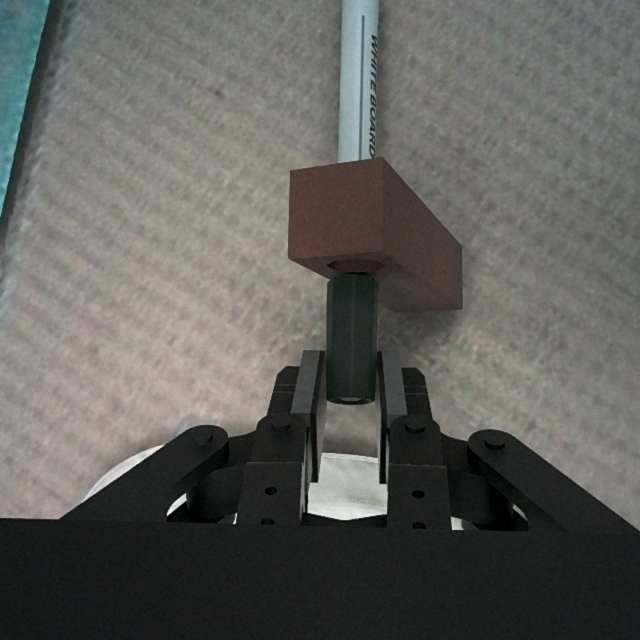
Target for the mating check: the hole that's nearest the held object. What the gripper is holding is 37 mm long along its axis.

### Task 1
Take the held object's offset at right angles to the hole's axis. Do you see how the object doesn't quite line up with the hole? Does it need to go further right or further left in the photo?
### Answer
It needs to go further right.
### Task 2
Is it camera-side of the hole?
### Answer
No.
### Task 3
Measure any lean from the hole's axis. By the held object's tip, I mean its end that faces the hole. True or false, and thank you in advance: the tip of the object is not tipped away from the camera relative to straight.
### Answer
False
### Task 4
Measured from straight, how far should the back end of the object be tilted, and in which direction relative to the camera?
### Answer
9°, away from the camera
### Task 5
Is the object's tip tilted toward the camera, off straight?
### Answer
No.
